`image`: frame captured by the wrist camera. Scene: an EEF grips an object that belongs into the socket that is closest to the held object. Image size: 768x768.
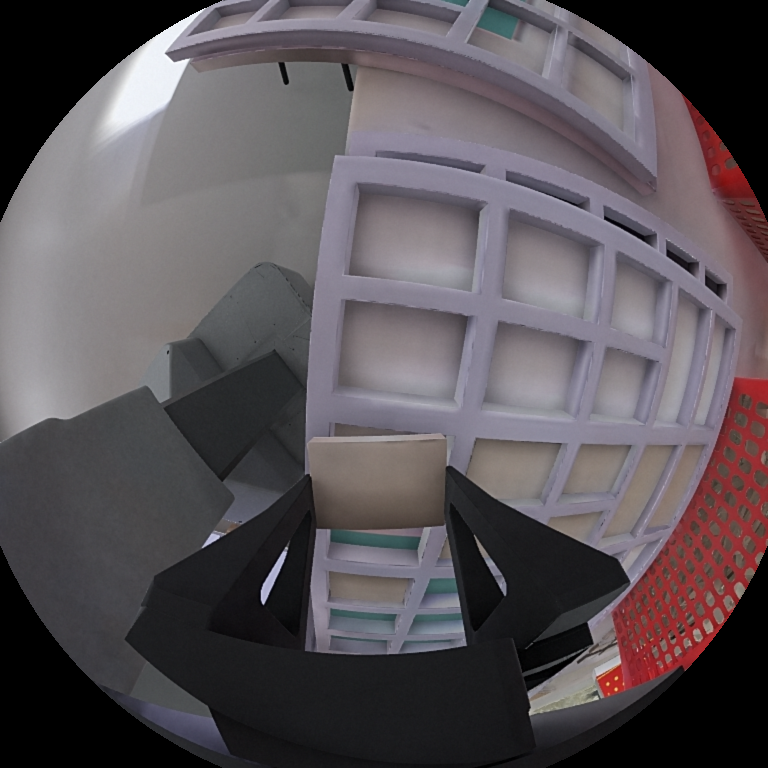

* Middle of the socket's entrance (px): [387, 469]
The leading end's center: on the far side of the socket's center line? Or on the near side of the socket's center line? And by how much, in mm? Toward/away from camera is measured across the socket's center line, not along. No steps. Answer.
5 mm to the near side
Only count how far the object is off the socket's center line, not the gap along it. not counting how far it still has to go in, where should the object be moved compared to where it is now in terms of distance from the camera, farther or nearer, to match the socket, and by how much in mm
farther, 5 mm
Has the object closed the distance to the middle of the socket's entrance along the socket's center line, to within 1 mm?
No
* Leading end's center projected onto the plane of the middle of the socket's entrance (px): [379, 460]
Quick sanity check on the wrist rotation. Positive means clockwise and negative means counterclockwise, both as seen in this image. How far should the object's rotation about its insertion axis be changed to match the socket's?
9°
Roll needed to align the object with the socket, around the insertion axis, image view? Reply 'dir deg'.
cw 9
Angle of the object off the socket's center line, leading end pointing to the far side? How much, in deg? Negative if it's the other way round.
13
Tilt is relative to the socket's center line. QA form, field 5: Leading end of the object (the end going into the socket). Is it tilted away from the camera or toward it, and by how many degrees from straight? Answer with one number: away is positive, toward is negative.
13°
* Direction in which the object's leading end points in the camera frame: [-0.01, -0.04, 1.00]
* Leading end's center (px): [378, 479]
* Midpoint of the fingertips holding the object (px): [378, 483]
